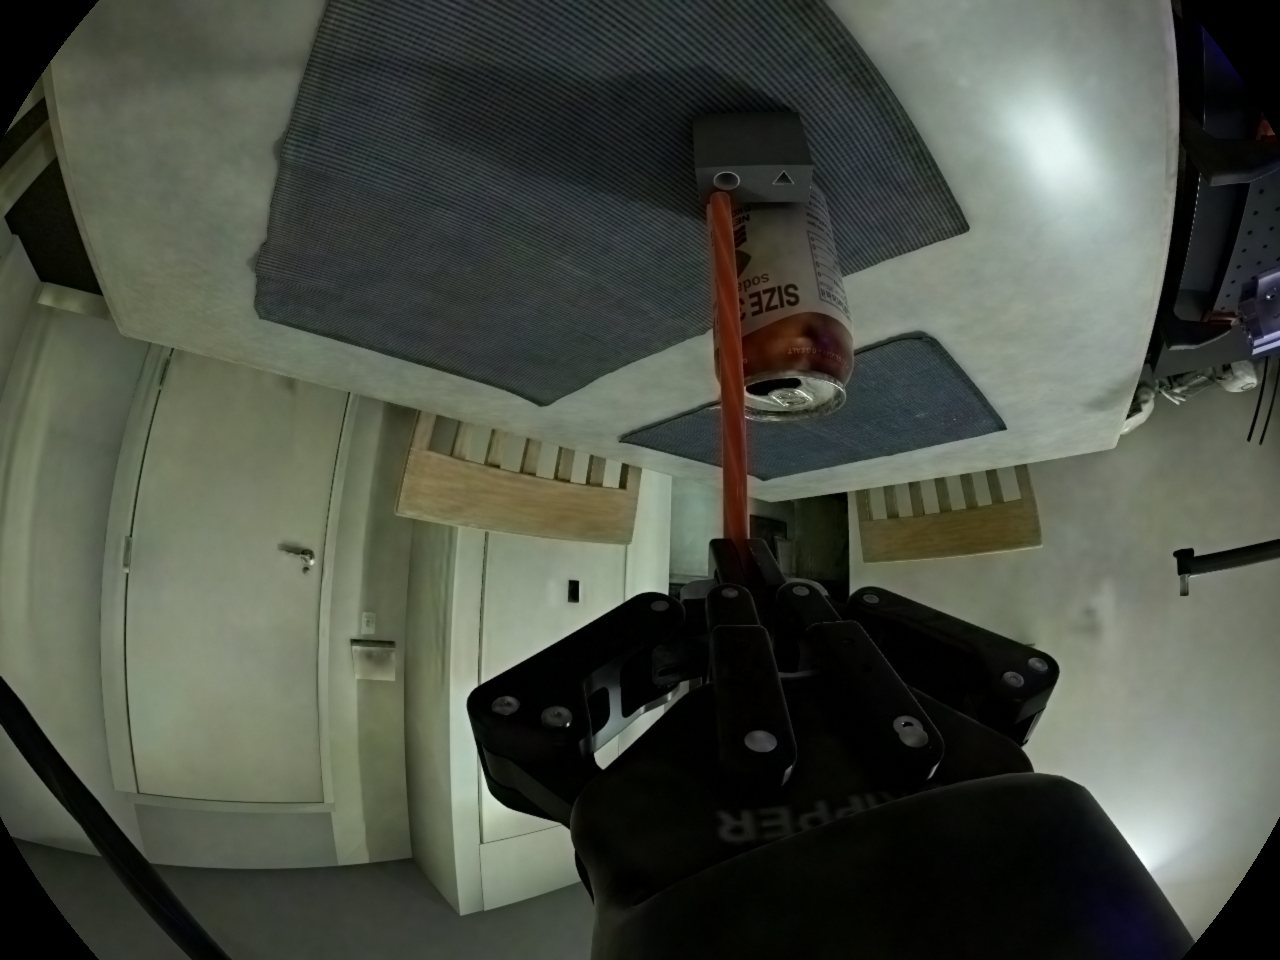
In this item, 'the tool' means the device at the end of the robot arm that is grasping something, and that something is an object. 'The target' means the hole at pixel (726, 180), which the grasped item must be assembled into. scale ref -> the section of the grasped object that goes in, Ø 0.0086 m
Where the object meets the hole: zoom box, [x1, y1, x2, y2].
[670, 140, 780, 250]
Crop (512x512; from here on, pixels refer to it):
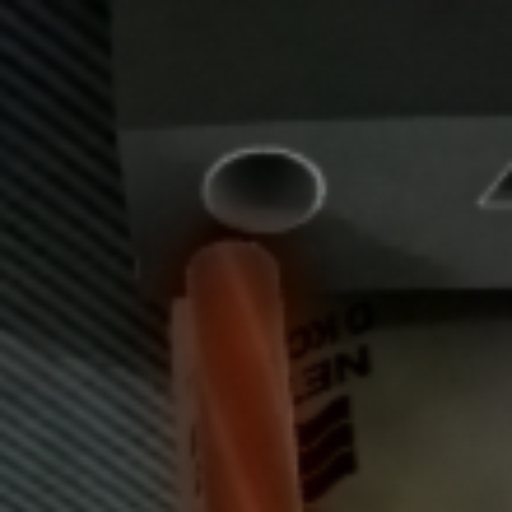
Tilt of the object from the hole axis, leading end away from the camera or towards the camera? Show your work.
Leading end at (232, 267)
20 mm back along its center line: (246, 429)
If it were straight, that would be at (243, 419)
The difference has a component of 11.3 px away from the camera
At about 7.15 px/mm, that's 11.3 / 7.15 = 1.6 mm
Its rear end leans asin(1.6 / 20) = 5° that way, so its leading end points towards the camera
=> Towards
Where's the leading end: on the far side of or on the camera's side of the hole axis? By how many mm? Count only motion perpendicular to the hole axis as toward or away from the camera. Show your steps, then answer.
Leading end at (232, 267), hole at (263, 190)
Gap along the axis ≈ 2.0 mm
Pushed straight in, it lands at (230, 253)
Its miss has a component of 61.4 px away from the camera
Scale that way ≈ 7.42 px/mm
Offset = 61.4 / 7.42 = 8.3 mm
=> Far side, 8.3 mm
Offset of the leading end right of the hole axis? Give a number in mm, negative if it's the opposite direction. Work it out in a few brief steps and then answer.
Leading end at (232, 267), hole at (263, 190)
Gap along the axis ≈ 2.0 mm
Pushed straight in, it lands at (230, 253)
Its miss has a component of 38.1 px left
Scale that way ≈ 10.73 px/mm
Offset = 38.1 / 10.73 = 3.6 mm
=> -3.6
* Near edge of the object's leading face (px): (229, 238)
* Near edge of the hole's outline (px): (260, 151)
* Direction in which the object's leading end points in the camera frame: [0.01, -0.99, 0.15]
